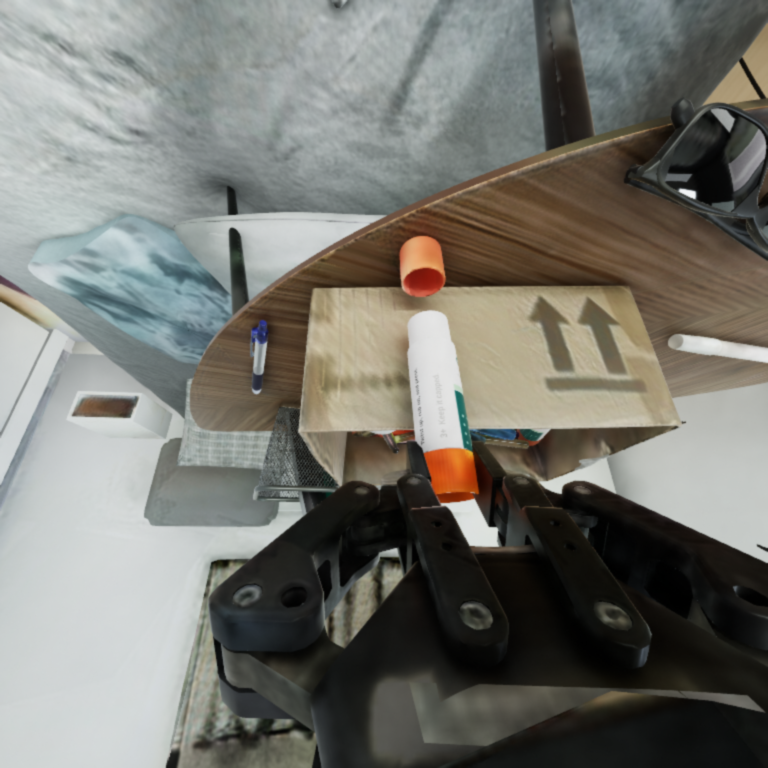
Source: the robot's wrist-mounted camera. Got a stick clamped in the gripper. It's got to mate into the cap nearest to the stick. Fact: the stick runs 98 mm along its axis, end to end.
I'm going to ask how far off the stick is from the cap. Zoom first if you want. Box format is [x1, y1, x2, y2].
[290, 240, 540, 490]
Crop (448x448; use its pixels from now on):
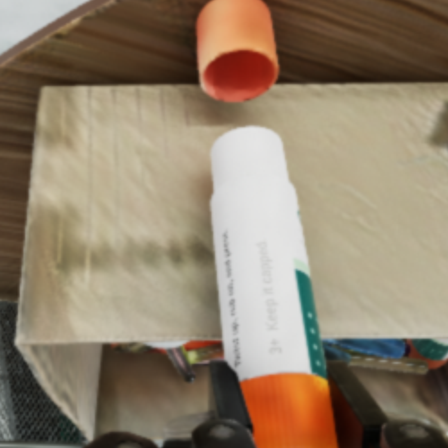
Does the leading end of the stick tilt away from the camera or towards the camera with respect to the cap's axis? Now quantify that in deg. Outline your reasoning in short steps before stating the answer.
If it were straight, the stick would be seen about 55° from end-on
It's seen about 51° from end-on
Its back end leans 55 - 51 = 4° towards the camera, so its leading end points away from the camera
Answer: Away, 4 degrees
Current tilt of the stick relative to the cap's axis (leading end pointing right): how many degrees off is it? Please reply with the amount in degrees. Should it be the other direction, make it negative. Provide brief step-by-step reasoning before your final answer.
Leading end at [246, 150]
50 mm back along its center line: [264, 287]
If it were straight, that would be at [260, 292]
The difference has a component of 4.4 px right
At about 3.49 px/mm, that's 4.4 / 3.49 = 1.3 mm
Its back end leans asin(1.3 / 50) = 1° that way, so its leading end points left
Answer: -1
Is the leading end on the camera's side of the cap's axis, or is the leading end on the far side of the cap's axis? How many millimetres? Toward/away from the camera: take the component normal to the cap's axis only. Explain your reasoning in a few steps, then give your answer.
Leading end at [246, 150], cap at [238, 76]
Gap along the axis ≈ 24.7 mm
Pushed straight in, it lands at [240, 91]
Its miss has a component of 14.8 px away from the camera
Scale that way ≈ 1.99 px/mm
Offset = 14.8 / 1.99 = 7.4 mm
Answer: Far side, 7.4 mm
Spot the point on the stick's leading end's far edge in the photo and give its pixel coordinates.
[248, 172]
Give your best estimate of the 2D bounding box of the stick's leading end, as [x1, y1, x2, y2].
[210, 126, 282, 172]
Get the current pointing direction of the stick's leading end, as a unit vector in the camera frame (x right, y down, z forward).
[-0.04, -0.87, 0.49]
